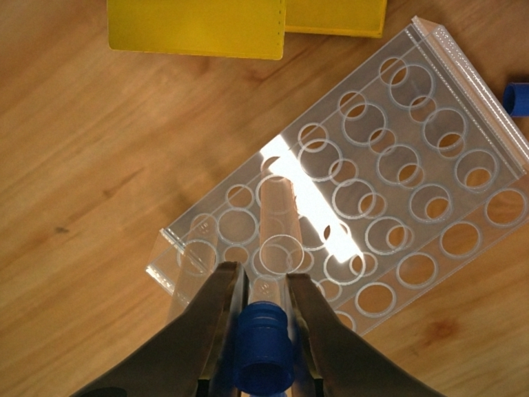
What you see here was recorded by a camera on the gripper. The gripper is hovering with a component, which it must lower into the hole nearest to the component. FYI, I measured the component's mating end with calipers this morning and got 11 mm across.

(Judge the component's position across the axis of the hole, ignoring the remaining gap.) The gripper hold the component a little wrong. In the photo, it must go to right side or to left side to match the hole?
Right side
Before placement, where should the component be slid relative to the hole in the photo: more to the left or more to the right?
It should be slid more to the right.
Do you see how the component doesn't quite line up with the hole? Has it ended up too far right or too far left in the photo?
It's ended up too far left.
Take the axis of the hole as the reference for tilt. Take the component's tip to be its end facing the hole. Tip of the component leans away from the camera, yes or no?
No
